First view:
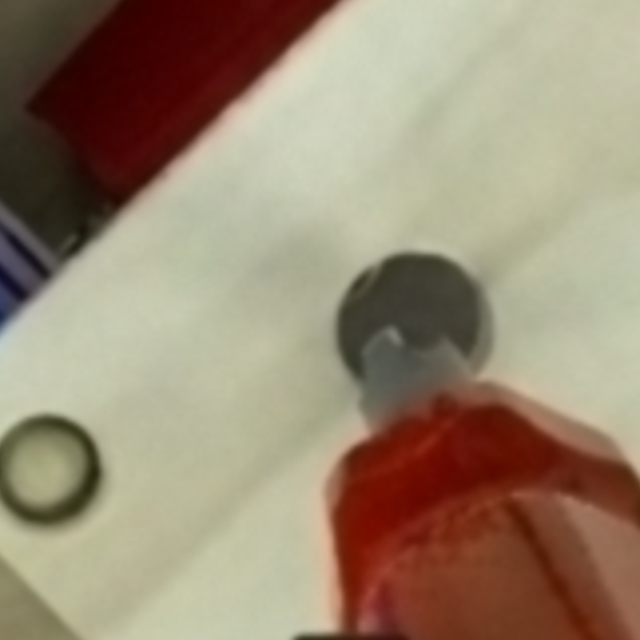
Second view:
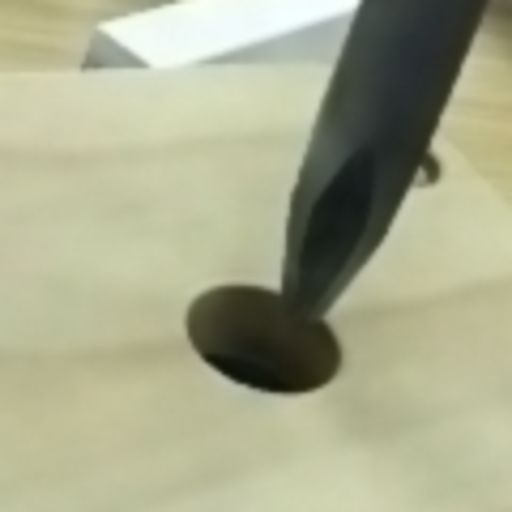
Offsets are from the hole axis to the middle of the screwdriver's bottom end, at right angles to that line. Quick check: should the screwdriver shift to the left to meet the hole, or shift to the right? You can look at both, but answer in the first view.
It should shift to the right.

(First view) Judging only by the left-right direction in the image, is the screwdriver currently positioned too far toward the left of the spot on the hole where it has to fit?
Yes

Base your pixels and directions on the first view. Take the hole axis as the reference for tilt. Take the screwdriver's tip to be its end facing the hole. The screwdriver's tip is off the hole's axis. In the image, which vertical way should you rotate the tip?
Down

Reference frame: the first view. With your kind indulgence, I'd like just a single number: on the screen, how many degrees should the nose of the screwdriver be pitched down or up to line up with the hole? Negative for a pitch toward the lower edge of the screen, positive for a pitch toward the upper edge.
-9°

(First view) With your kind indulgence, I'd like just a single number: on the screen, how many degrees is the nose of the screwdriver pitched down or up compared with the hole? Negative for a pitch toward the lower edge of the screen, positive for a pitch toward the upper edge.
+9°

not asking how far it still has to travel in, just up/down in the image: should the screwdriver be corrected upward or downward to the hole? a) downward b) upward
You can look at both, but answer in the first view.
b

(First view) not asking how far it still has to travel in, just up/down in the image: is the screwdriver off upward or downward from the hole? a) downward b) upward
a

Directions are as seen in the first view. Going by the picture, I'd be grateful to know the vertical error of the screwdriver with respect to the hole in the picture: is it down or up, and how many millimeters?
Down, 1.3 mm
